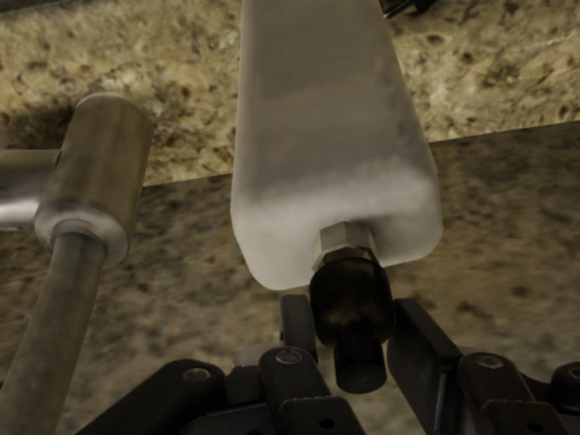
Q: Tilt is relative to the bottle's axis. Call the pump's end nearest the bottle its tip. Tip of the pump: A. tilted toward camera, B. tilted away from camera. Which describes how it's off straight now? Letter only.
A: A
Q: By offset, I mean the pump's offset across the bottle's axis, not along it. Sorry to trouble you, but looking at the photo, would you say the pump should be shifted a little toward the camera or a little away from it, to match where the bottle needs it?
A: toward
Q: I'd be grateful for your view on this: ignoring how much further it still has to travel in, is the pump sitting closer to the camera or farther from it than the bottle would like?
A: farther
